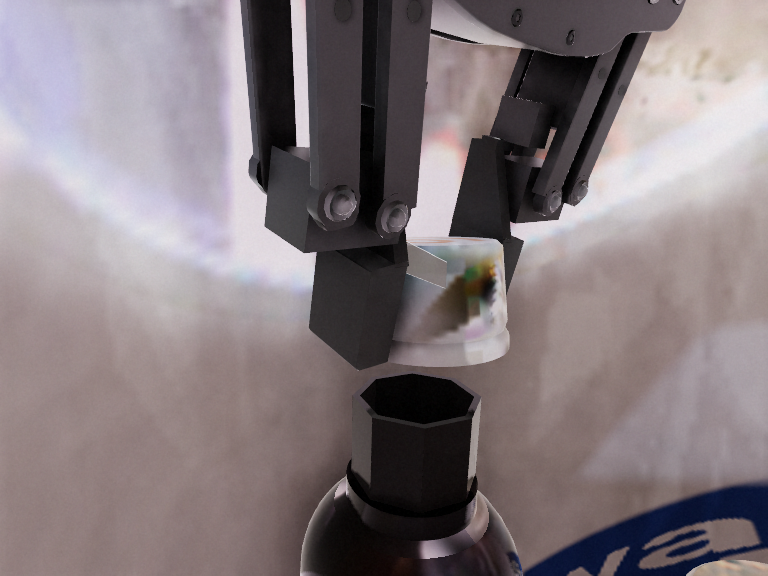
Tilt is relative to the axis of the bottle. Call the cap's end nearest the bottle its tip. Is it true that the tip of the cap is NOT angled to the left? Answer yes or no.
yes
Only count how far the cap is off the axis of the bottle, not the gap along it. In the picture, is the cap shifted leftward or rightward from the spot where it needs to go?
It's shifted rightward.
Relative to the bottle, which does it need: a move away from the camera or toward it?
toward
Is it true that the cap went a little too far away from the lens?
Yes
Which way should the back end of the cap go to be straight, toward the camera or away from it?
Toward the camera, by 3°.
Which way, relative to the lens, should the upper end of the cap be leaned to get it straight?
Toward the lens
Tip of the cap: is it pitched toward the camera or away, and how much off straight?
Toward, 3°
